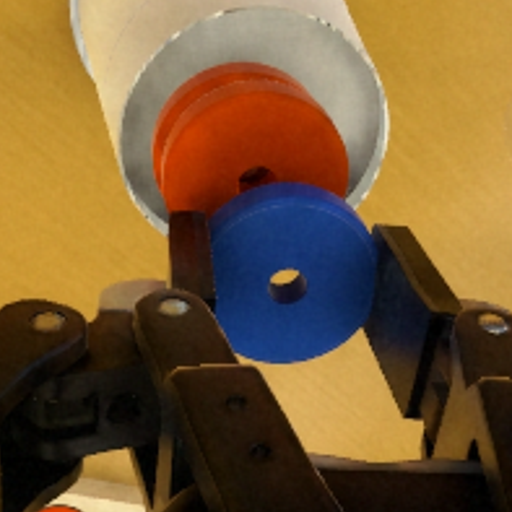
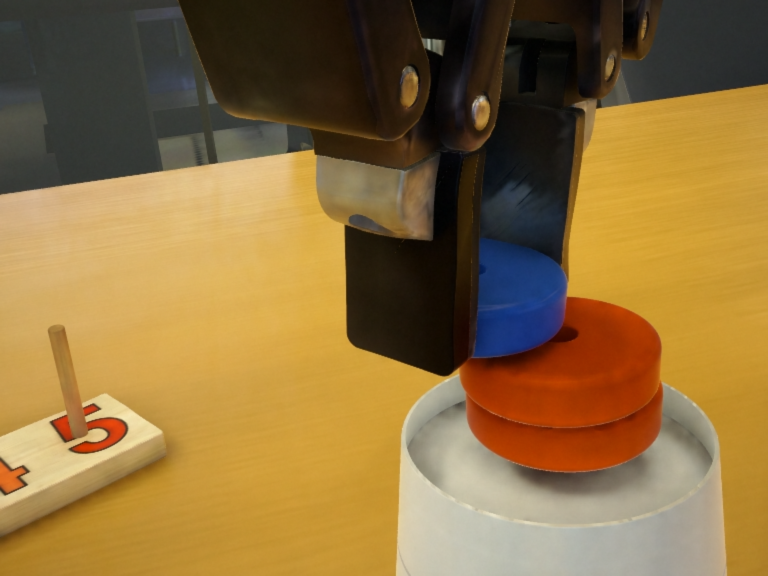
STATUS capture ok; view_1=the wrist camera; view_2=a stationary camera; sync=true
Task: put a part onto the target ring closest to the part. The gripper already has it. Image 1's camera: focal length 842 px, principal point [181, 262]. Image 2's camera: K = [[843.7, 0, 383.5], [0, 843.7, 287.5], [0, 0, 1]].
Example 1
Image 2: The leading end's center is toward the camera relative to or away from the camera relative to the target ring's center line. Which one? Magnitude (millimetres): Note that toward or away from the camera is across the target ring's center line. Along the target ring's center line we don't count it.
away, 1.5 mm

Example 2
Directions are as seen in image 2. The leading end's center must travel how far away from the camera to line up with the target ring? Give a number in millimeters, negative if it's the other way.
-1.5

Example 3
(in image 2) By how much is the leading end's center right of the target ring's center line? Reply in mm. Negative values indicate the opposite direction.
-17.4
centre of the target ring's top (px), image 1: [257, 185]
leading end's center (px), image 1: [280, 264]
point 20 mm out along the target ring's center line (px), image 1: [273, 235]
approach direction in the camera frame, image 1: [-0.07, -0.52, 0.85]
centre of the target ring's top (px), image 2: [557, 332]
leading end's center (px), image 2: [463, 315]
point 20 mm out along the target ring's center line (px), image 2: [557, 231]
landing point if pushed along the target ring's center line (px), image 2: [464, 330]
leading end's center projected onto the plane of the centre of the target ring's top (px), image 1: [278, 256]

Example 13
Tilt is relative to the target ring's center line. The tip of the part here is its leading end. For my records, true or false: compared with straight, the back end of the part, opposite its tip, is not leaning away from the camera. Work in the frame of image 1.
True

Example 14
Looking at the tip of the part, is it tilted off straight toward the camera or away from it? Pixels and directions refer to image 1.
Away
